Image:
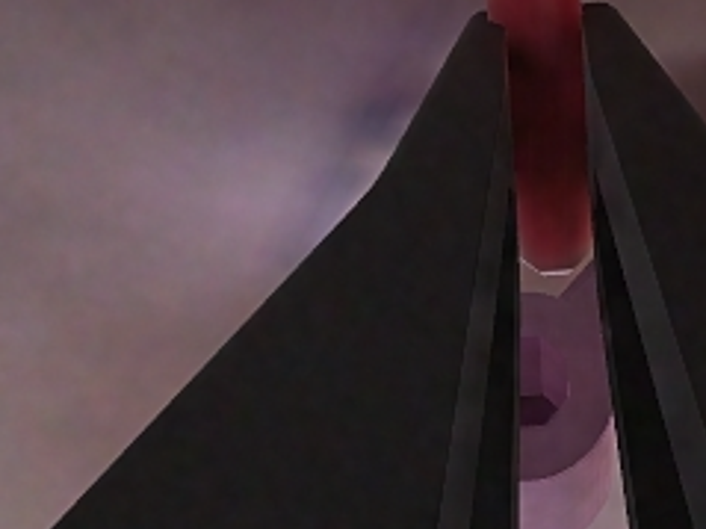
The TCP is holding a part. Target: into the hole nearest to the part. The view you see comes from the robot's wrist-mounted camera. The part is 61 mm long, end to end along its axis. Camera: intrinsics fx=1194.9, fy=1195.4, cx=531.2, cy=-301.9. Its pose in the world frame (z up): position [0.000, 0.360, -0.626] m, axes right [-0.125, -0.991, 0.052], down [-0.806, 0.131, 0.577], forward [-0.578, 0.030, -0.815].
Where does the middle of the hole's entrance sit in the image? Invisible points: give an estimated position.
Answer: (524, 380)
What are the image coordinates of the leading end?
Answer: (555, 260)
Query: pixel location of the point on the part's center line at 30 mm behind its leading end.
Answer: (540, 23)
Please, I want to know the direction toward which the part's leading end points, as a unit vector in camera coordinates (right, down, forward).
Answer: [0.05, 0.91, 0.40]
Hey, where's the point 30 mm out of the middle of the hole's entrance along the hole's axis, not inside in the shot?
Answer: (514, 240)
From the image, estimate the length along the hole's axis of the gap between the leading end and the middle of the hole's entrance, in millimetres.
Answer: 31 mm
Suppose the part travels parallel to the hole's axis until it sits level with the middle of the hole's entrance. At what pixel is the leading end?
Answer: (560, 405)
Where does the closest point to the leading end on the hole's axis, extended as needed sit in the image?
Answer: (514, 234)
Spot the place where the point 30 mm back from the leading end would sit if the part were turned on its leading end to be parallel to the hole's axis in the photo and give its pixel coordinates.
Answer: (548, 73)
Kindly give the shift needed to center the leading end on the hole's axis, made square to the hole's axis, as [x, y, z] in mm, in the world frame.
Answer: [0.4, 4.1, -3.1]
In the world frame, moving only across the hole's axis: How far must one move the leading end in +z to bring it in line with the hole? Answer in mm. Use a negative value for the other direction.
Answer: -3
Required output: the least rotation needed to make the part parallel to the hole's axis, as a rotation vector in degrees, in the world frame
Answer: [-1, -11, -1]
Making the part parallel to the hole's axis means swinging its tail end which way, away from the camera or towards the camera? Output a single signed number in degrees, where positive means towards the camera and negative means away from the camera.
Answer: 12
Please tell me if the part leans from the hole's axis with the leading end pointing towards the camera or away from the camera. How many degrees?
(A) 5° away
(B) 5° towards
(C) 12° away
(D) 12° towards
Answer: D
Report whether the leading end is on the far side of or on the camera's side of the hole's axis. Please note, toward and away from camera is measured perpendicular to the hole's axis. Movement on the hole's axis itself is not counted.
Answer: camera's side
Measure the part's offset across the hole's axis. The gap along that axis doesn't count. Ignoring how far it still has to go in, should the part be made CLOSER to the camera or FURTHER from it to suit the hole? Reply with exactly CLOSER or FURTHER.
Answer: FURTHER
